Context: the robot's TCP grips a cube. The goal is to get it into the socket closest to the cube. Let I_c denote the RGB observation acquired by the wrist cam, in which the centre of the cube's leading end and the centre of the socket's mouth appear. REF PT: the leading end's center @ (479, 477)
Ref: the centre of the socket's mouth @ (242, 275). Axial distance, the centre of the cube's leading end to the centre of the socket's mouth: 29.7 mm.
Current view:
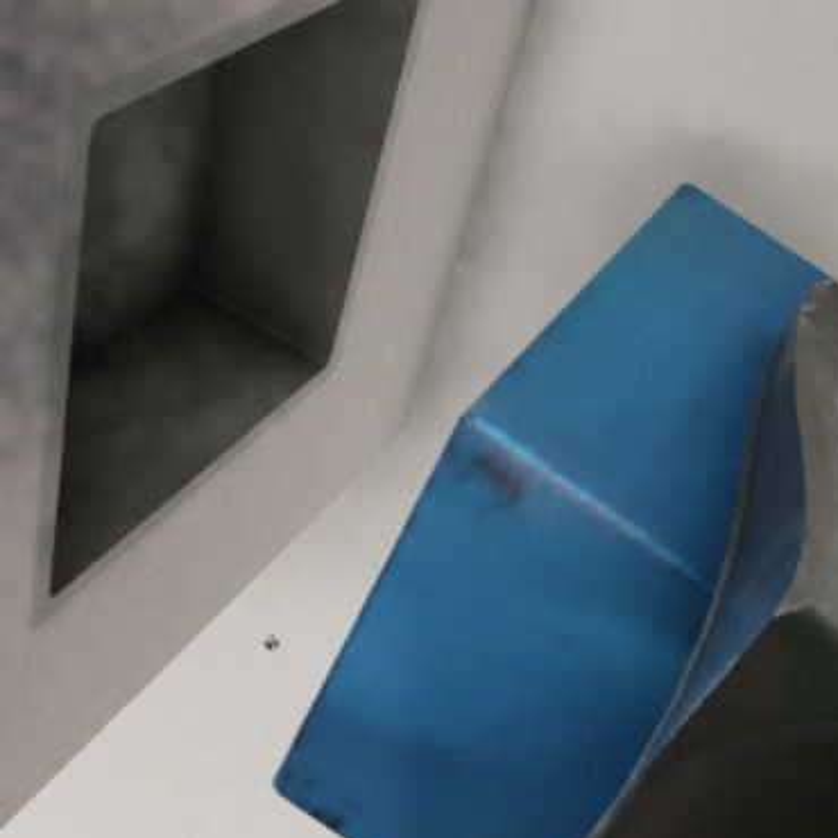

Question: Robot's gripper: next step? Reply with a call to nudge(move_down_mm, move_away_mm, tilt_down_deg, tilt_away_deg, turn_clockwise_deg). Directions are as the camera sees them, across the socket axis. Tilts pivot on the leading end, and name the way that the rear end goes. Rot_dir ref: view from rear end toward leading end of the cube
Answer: nudge(-5.8, -0.1, -5, -5, -1)
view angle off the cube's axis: 84°
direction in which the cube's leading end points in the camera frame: [-0.83, -0.56, 0.00]
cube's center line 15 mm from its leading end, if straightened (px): (617, 555)
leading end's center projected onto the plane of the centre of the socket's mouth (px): (213, 328)
